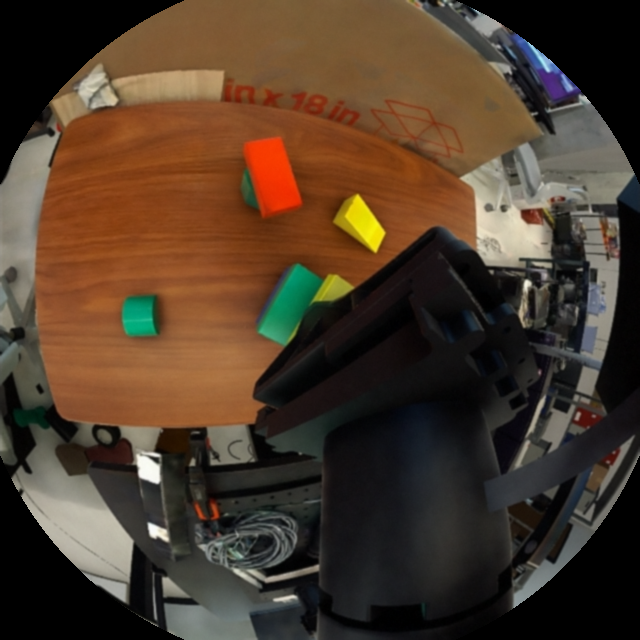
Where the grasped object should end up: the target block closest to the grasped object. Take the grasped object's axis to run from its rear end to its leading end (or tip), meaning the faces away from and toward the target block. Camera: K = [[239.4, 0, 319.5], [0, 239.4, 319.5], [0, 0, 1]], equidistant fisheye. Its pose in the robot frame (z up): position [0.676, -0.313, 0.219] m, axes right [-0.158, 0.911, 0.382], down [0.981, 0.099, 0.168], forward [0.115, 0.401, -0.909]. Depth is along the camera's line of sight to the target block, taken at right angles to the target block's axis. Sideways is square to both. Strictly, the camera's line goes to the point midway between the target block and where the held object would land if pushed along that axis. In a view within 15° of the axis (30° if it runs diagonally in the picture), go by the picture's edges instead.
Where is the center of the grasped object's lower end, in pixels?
x=322, y=318
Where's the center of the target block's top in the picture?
x=292, y=306
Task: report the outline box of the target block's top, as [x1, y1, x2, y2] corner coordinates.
[257, 262, 326, 349]
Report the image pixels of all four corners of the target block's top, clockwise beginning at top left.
x=297, y=262, x=326, y=281, x=289, y=349, x=257, y=332
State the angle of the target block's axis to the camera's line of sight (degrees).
17°
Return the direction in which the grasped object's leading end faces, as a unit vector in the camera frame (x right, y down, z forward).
[-0.35, -0.21, 0.91]
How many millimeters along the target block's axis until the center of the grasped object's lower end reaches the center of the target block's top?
Can't tell exactly at this size: probably 0 to 17 mm. A closer look would settle it.
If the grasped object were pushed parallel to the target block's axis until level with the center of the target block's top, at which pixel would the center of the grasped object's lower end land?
x=316, y=316
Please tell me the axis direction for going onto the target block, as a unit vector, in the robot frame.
[0.00, 0.00, -1.00]
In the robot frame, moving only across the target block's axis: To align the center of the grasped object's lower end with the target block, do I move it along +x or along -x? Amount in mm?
-x, 5.3 mm
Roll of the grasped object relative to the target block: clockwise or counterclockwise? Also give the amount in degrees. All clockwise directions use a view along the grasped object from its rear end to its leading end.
Clockwise, 1°
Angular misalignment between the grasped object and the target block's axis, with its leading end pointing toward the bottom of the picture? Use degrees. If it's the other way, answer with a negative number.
-3
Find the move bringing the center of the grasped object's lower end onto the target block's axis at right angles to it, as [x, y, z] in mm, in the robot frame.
[-5.3, -20.4, 0.0]
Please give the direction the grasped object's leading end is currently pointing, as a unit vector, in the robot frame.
[-0.05, 0.03, -1.00]
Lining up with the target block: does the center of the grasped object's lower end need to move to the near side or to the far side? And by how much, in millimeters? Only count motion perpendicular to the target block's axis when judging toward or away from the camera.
Near side, 21.1 mm
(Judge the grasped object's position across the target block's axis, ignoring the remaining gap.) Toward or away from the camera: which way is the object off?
Away from the camera
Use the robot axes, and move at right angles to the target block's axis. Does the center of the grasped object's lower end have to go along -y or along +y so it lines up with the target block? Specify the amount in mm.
-y, 20.4 mm
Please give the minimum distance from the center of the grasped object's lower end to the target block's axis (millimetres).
21.1 mm
